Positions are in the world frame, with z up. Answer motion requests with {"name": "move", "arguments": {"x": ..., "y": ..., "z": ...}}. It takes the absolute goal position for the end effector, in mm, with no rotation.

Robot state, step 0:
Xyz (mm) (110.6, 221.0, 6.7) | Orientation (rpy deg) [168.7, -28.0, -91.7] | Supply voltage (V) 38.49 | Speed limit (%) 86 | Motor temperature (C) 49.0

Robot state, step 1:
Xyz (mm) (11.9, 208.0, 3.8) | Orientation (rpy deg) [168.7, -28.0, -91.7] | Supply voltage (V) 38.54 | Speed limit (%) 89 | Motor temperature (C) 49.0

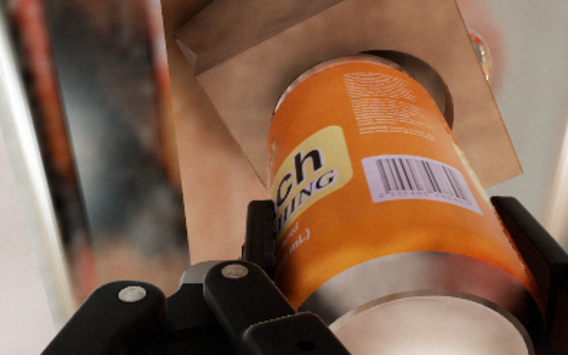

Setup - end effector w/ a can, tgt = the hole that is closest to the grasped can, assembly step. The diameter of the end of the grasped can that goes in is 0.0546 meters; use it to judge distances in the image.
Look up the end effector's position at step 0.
(110.6, 221.0, 6.7)
